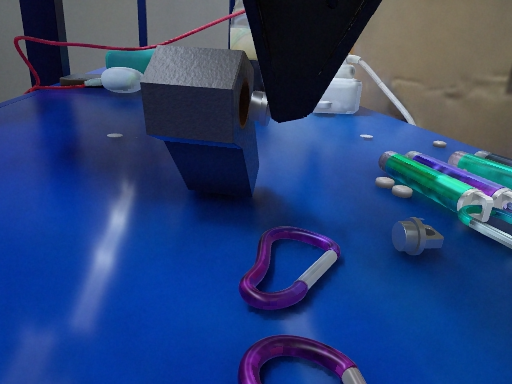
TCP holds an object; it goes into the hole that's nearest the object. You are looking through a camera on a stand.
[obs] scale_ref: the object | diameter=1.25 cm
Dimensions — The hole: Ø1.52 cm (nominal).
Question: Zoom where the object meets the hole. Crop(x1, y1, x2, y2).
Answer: crop(210, 50, 310, 150)
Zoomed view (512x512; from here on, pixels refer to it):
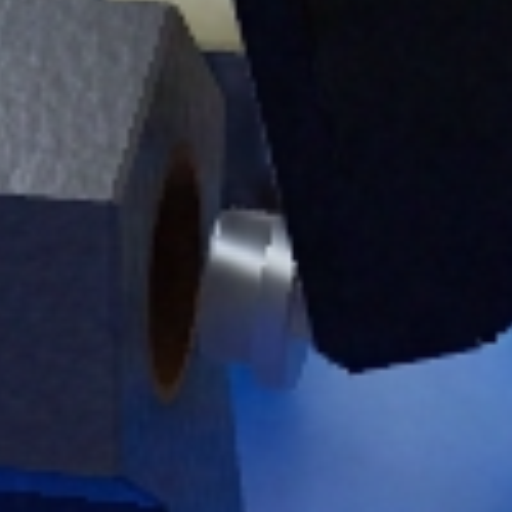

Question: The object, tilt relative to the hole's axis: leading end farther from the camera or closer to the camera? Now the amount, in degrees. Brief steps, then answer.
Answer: If it were straight, the object would be seen about 79° from end-on
It's seen about 79° from end-on
Its tail end leans 79 - 79 = 0°
Final answer: 0 deg

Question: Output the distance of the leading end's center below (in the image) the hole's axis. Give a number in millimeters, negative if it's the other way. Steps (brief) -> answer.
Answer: Leading end at (214, 282), hole at (176, 274)
Gap along the axis ≈ 3.0 mm
Pushed straight in, it lands at (170, 278)
Its miss has a component of 5.2 px down in the image
Scale that way ≈ 15.31 px/mm
Offset = 5.2 / 15.31 = 0.3 mm
Final answer: 0.3

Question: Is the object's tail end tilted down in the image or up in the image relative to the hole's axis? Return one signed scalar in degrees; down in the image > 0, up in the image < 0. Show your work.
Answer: Leading end at (214, 282)
10 mm back along its center line: (362, 308)
If it were straight, that would be at (364, 295)
The difference has a component of 13.3 px down in the image
At about 15.61 px/mm, that's 13.3 / 15.61 = 0.9 mm
Its tail end leans asin(0.9 / 10) = 5° that way, so its leading end points up in the image
Final answer: 5

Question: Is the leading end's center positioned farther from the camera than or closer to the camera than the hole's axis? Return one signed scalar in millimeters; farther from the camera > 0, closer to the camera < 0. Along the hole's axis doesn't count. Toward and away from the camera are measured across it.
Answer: -1.6

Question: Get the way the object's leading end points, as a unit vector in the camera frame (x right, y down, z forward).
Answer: [-0.97, -0.20, 0.14]

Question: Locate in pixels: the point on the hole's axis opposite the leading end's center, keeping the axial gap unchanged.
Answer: (220, 277)

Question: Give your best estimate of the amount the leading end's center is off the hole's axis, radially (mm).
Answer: 1.7
